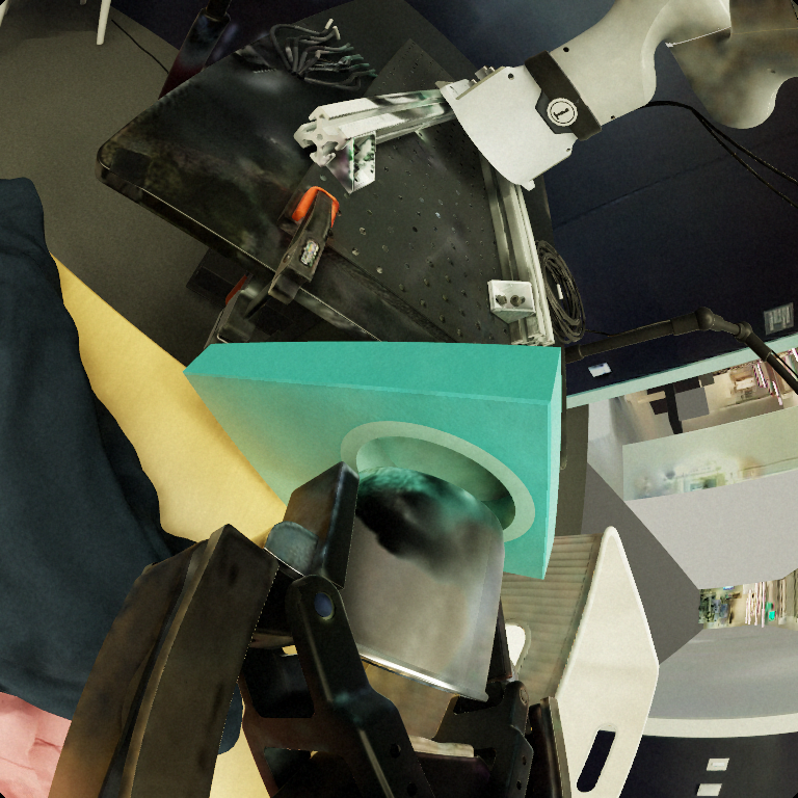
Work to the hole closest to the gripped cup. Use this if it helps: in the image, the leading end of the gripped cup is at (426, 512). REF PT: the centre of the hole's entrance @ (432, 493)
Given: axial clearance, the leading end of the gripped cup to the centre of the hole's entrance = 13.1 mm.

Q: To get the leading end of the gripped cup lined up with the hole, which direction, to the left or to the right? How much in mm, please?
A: 0.7 mm left
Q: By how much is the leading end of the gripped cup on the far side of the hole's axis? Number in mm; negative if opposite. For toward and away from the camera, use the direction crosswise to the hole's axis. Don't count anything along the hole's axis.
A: -9.7
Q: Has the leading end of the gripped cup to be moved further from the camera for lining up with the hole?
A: yes
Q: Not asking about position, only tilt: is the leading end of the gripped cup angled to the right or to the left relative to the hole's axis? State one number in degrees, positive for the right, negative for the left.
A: -1
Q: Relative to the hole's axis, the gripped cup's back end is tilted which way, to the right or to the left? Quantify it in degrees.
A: 1 deg right
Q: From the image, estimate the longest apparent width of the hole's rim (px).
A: 170
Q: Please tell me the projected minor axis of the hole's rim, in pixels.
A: 80
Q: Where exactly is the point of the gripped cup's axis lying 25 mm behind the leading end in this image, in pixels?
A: (399, 574)
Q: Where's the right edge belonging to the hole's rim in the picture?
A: (509, 525)
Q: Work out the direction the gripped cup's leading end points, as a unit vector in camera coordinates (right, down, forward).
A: [0.38, -0.69, 0.61]
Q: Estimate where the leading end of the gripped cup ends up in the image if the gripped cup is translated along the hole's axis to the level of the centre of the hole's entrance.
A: (438, 483)
